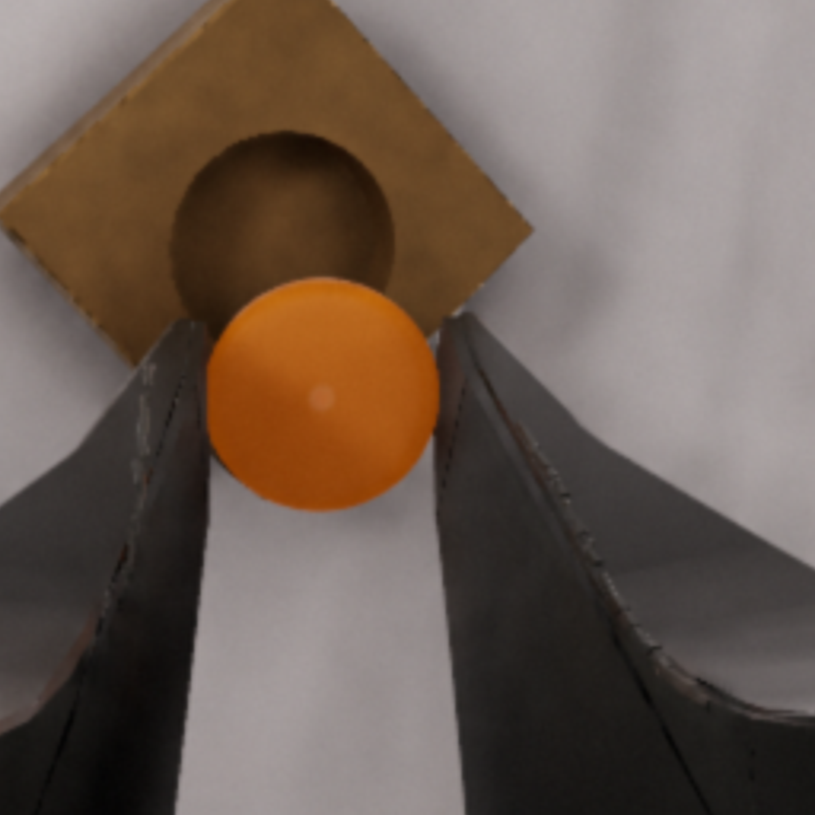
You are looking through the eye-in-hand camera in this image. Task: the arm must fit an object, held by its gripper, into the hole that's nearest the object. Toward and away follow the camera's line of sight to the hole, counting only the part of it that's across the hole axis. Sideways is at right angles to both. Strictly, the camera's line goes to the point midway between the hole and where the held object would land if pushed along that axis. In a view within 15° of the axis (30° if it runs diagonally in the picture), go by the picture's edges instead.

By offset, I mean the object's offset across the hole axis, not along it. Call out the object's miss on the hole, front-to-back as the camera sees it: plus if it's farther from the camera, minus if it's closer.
+5.5 mm

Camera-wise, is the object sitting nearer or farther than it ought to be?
farther

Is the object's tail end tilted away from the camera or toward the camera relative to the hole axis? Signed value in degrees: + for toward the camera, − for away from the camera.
17

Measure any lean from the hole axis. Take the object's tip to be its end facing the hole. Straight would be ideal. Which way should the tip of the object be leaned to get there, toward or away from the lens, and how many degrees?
Toward the lens, 17°
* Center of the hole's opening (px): (284, 247)
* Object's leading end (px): (319, 388)
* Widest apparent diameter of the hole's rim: 233 px
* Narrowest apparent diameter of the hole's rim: 222 px
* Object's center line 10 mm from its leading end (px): (321, 397)
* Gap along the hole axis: 8.7 mm
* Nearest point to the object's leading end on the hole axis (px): (310, 253)
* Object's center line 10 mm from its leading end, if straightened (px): (353, 404)
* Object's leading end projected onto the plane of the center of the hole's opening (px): (293, 376)
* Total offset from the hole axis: 13.0 mm
